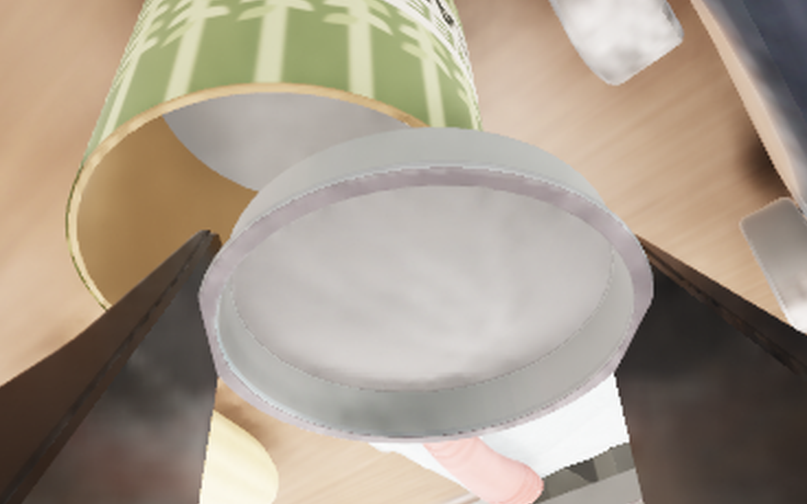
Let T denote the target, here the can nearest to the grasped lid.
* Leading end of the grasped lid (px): [421, 283]
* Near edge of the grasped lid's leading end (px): [434, 124]
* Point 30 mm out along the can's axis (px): [283, 450]
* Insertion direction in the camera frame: [-0.06, -0.77, 0.64]

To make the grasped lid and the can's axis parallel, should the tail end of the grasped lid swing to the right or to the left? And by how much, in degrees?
0.6° right
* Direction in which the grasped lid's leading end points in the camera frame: [-0.05, -0.78, 0.63]
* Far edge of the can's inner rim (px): [308, 378]

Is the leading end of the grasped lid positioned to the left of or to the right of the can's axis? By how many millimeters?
19 mm right
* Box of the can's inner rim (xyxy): [77, 94, 494, 377]
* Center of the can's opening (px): [293, 267]
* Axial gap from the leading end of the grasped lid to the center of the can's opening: 1 mm
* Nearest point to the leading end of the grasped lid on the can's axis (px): [293, 274]

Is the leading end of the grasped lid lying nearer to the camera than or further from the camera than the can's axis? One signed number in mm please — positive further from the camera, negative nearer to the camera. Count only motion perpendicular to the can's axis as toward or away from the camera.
3
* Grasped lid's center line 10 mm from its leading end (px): [426, 336]
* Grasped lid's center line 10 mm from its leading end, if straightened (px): [426, 335]
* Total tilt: 0.8°
